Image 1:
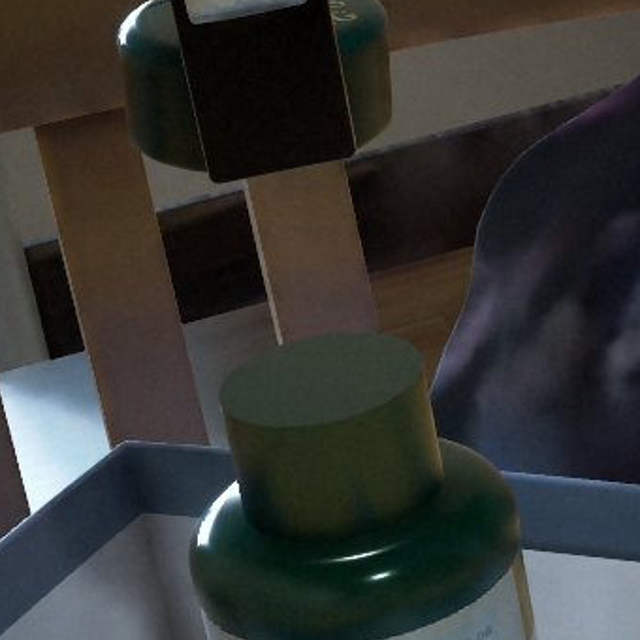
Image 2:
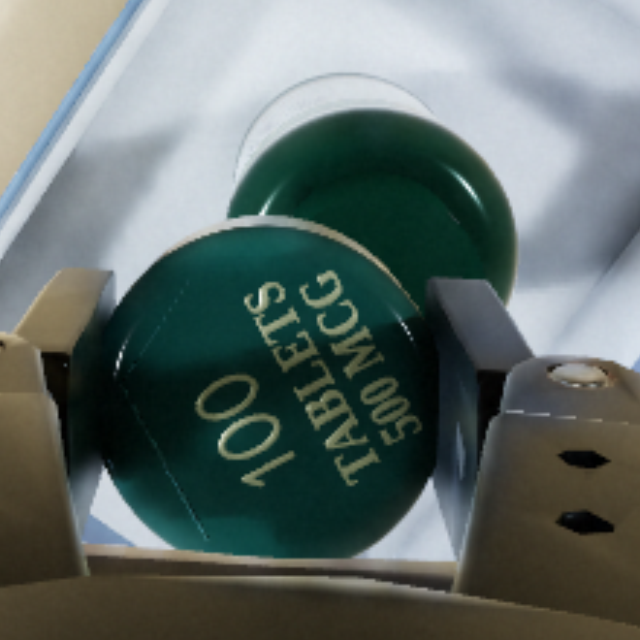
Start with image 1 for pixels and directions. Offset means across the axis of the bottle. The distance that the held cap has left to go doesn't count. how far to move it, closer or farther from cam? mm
closer, 17.1 mm
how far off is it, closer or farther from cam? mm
farther, 17.1 mm
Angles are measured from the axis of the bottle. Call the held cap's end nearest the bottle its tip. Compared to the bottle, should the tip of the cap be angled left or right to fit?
Right.
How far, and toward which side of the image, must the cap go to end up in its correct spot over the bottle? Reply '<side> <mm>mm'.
right 1.1mm
